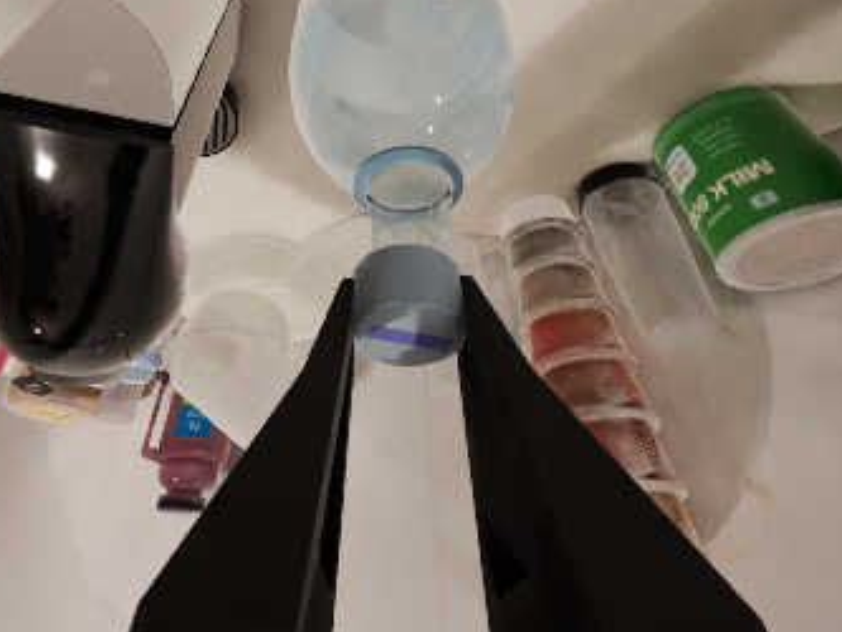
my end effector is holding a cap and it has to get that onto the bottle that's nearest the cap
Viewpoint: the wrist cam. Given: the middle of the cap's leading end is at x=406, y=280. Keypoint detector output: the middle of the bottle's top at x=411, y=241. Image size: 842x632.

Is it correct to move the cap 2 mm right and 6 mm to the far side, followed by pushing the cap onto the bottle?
No. That move goes the wrong way. Tilt the cap's rear end 8° to the far side, pivoting on its leading end. Move the cap 2 mm right and 6 mm to the near side. Then push it straight on.
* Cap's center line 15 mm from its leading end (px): x=408, y=330
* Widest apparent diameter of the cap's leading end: 108 px
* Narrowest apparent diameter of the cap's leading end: 67 px
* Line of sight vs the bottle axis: 55°
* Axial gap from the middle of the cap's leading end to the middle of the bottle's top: 8 mm
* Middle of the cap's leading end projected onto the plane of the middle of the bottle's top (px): x=404, y=253
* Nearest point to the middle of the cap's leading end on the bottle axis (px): x=413, y=268
